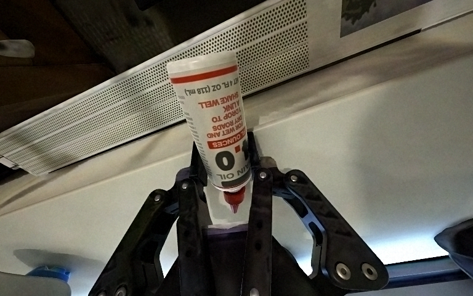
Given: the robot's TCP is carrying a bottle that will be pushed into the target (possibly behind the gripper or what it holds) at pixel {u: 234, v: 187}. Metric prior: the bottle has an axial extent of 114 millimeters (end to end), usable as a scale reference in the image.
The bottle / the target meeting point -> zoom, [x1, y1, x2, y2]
[190, 110, 290, 210]
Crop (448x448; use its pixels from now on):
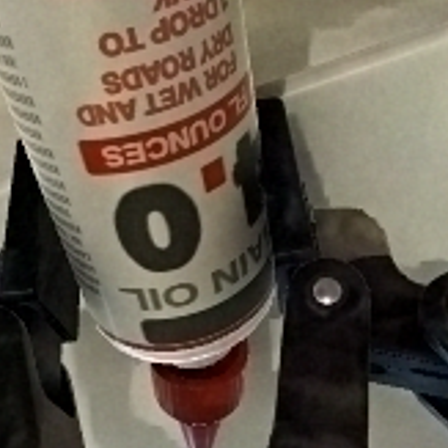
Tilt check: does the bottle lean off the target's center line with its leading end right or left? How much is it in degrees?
right, 8.9 degrees
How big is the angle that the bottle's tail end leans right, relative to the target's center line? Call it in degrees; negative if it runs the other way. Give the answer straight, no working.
-8.9
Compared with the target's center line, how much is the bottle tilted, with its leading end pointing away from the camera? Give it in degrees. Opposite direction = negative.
1.2
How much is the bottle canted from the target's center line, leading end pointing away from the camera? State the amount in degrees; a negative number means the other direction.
1.2
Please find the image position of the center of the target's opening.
[198, 345]
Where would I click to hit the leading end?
[197, 335]
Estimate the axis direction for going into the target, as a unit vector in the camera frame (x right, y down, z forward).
[0.01, 0.84, 0.54]
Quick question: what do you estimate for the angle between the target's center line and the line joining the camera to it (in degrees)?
41.2 degrees
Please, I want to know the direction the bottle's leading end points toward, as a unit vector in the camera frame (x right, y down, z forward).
[0.16, 0.81, 0.56]
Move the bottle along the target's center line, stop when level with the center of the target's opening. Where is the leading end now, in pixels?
[197, 345]
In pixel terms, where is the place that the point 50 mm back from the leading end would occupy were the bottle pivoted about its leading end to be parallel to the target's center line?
[192, 154]
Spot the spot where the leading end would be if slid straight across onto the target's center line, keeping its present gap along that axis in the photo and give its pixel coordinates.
[198, 336]
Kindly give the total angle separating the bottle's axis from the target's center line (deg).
9.0 degrees
